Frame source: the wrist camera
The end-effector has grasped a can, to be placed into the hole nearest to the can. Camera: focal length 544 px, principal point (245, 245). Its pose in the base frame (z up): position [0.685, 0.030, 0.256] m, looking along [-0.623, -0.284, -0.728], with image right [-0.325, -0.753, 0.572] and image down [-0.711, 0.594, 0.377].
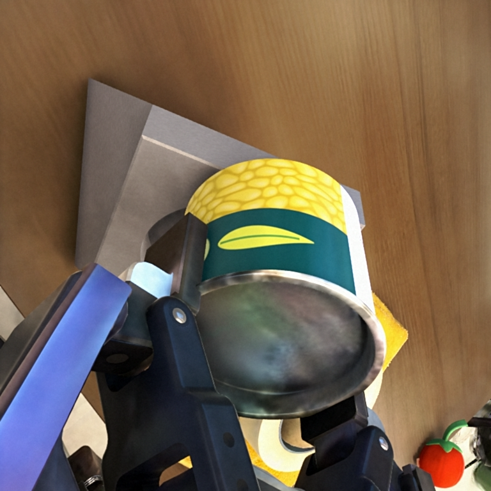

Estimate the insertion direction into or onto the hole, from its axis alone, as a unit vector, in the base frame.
[0.00, -0.65, -0.76]
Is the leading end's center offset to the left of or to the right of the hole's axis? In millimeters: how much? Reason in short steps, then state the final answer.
Leading end at (270, 232), hole at (216, 264)
Gap along the axis ≈ 13.0 mm
Pushed straight in, it lands at (271, 209)
Its miss has a component of 49.7 px to the right
Scale that way ≈ 2.5 px/mm
Offset = 49.7 / 2.5 = 19.9 mm
Answer: right, 19.9 mm
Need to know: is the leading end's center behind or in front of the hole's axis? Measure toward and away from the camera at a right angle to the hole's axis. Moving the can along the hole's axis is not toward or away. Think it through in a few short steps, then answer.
Leading end at (270, 232), hole at (216, 264)
Gap along the axis ≈ 13.0 mm
Pushed straight in, it lands at (271, 209)
Its miss has a component of 59.5 px toward the viewer
Scale that way ≈ 1.86 px/mm
Offset = 59.5 / 1.86 = 32.0 mm
Answer: in front
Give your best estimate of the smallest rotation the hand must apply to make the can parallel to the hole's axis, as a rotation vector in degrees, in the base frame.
[-1, -1, 1]
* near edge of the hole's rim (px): (219, 205)
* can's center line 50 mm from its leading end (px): (268, 340)
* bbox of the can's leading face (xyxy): [183, 158, 358, 292]
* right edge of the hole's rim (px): (291, 271)
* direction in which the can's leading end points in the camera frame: [0.05, -0.66, 0.75]
